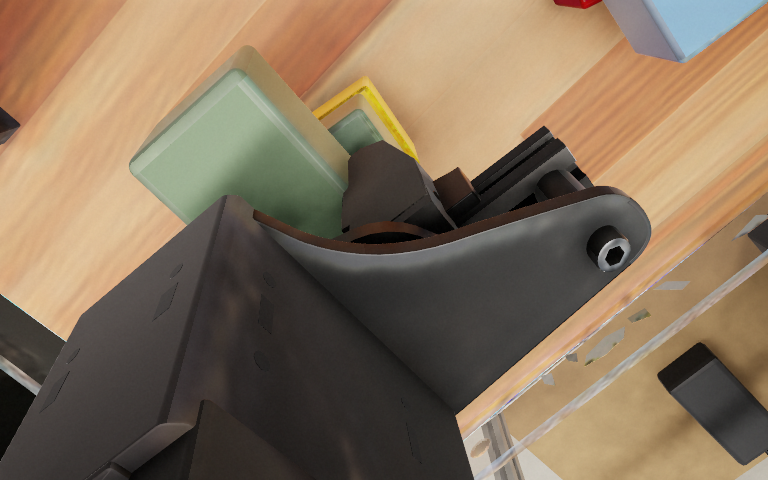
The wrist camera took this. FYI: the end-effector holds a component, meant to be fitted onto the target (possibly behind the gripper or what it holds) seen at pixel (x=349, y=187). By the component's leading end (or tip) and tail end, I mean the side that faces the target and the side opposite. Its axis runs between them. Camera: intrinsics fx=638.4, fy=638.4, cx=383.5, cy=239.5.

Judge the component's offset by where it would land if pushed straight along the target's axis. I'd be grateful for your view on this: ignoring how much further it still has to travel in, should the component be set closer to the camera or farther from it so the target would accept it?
closer
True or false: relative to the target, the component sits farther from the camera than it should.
True
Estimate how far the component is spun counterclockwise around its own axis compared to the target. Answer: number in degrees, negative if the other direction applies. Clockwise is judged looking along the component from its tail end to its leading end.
0
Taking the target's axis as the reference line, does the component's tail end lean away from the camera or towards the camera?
Away
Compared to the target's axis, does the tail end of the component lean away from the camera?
Yes
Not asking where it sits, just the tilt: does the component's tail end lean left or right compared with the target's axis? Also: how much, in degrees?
Right, 5°
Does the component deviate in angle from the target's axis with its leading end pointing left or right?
Left
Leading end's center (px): [329, 219]
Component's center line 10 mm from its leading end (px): [329, 236]
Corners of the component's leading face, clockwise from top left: [152, 127], [249, 40], [476, 296], [390, 357]
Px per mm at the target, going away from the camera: 3.7
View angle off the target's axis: 16°
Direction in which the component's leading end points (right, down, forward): [-0.09, -0.44, 0.89]
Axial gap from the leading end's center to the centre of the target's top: 8 mm
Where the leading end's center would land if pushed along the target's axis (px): [330, 209]
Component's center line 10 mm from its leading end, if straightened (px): [326, 233]
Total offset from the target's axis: 8 mm
